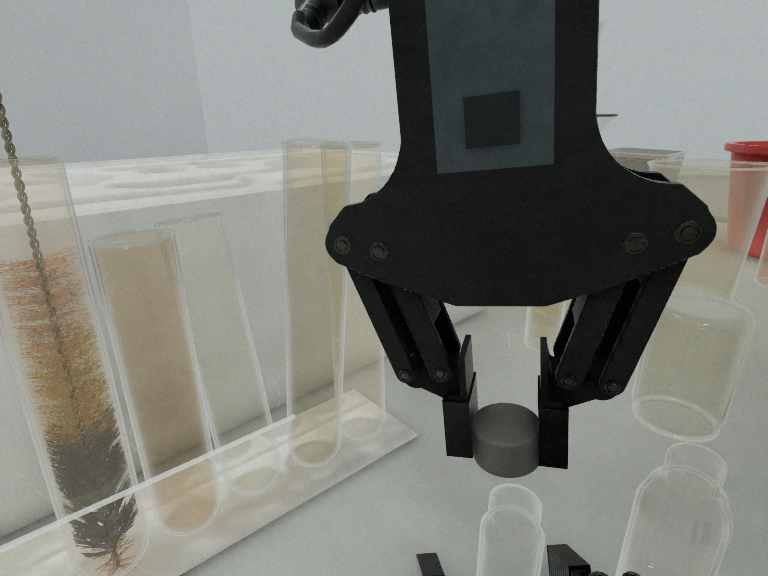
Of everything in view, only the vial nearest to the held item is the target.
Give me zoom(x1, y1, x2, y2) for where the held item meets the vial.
zoom(430, 390, 590, 550)
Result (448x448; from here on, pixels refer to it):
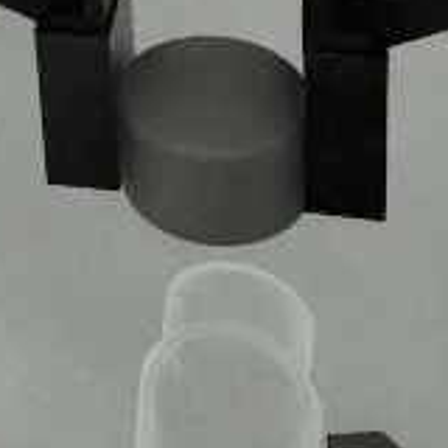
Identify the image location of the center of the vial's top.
(239, 304)
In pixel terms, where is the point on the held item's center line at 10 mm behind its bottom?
(212, 106)
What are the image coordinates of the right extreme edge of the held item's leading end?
(313, 193)
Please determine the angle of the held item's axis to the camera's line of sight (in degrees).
48 degrees
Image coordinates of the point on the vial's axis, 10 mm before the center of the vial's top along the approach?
(247, 233)
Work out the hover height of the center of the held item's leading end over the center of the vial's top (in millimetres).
15.7 mm
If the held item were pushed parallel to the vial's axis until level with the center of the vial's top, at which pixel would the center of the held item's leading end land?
(204, 292)
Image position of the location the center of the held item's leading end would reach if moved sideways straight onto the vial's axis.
(251, 192)
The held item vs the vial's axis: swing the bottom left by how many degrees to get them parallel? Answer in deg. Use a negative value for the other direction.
5
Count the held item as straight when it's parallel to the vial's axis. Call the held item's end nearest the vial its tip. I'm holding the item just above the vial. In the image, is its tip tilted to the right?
Yes
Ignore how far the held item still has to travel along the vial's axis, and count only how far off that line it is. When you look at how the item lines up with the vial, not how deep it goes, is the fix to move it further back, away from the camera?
No
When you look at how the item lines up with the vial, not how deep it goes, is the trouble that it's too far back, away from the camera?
Yes
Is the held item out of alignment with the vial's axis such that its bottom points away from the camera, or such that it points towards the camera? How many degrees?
away, 3 degrees
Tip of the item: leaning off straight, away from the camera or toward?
Away
